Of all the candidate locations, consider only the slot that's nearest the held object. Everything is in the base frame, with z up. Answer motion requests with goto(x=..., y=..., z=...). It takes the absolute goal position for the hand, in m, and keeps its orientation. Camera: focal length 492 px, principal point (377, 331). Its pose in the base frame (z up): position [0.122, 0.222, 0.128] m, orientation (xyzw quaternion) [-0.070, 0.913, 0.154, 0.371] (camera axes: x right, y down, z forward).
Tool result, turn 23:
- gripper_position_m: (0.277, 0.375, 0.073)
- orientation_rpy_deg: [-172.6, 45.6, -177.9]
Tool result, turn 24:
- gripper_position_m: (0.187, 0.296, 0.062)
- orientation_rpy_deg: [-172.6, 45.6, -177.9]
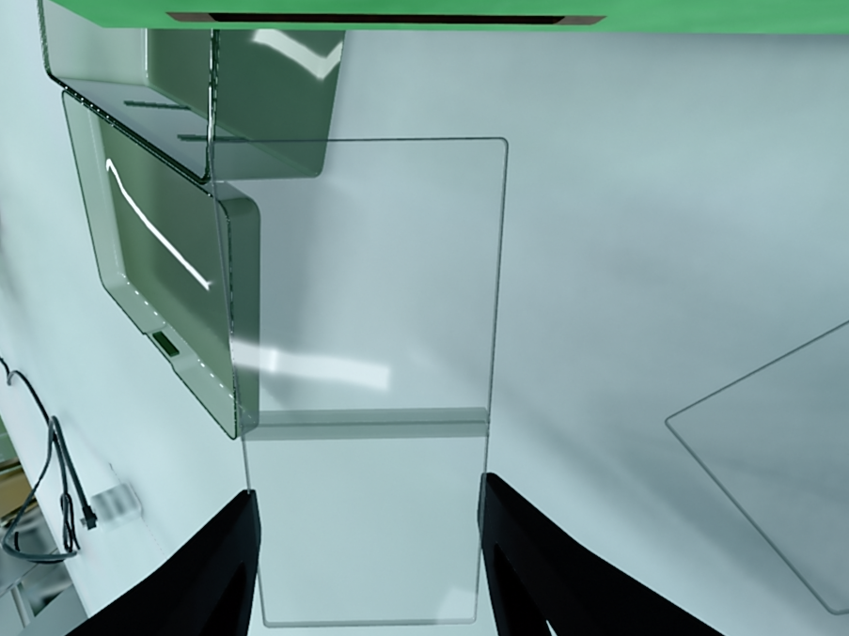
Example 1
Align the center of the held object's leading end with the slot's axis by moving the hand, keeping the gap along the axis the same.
goto(x=0.182, y=0.296, z=0.060)

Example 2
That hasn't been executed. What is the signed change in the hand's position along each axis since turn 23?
(-0.090, -0.079, -0.011)
